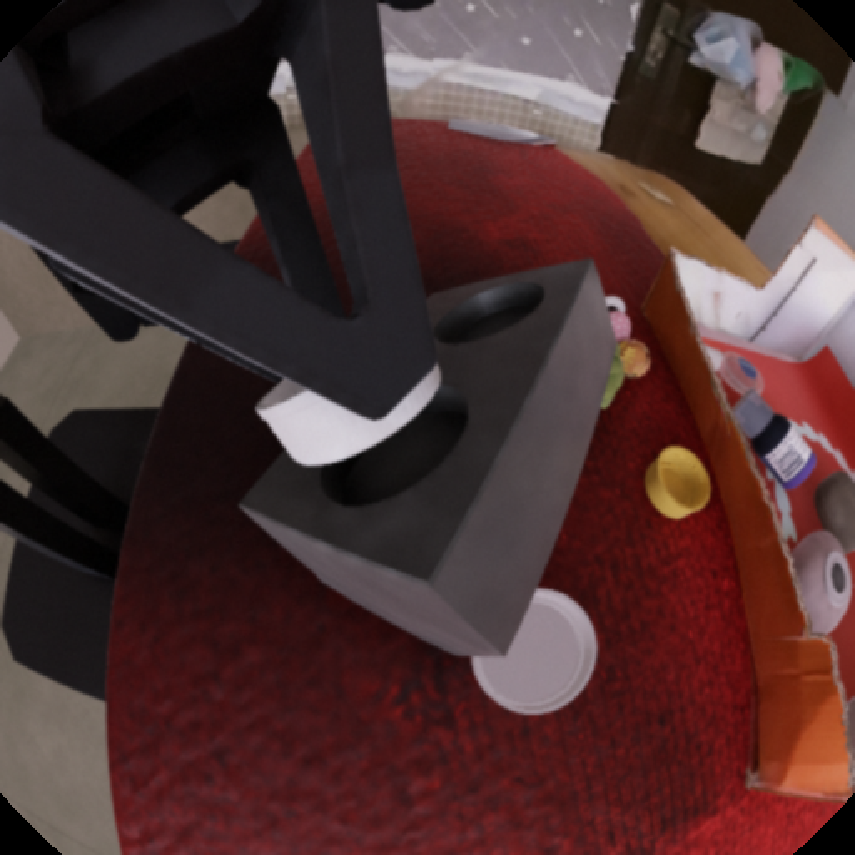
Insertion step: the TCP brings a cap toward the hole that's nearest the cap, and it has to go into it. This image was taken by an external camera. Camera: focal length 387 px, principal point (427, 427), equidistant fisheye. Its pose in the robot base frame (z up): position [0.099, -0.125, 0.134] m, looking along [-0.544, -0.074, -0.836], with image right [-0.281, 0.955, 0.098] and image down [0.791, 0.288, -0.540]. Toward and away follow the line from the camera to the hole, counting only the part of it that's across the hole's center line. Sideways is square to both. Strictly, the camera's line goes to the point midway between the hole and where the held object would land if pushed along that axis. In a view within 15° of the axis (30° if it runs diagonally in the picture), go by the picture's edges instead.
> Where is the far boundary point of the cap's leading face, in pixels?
(355, 400)
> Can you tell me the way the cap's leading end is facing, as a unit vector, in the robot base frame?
[0.30, 0.62, -0.72]
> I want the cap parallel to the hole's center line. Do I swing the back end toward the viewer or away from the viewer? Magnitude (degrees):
8° toward
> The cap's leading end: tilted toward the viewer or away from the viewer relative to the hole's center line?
Toward
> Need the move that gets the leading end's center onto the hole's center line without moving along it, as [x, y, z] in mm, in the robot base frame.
[0.0, 1.3, 1.0]
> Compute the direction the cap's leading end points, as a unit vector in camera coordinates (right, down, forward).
[0.43, 0.81, 0.39]
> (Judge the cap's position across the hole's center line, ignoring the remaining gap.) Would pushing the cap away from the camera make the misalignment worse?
Yes
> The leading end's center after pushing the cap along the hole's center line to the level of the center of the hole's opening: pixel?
(383, 439)
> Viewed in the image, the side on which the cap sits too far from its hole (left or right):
Left
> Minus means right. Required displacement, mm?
-1.1 mm
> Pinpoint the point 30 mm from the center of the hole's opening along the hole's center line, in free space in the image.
(304, 315)
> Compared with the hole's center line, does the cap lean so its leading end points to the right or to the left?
Left
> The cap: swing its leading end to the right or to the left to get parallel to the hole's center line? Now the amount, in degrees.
4° right
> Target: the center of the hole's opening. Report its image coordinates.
(389, 438)
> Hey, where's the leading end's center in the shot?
(367, 416)
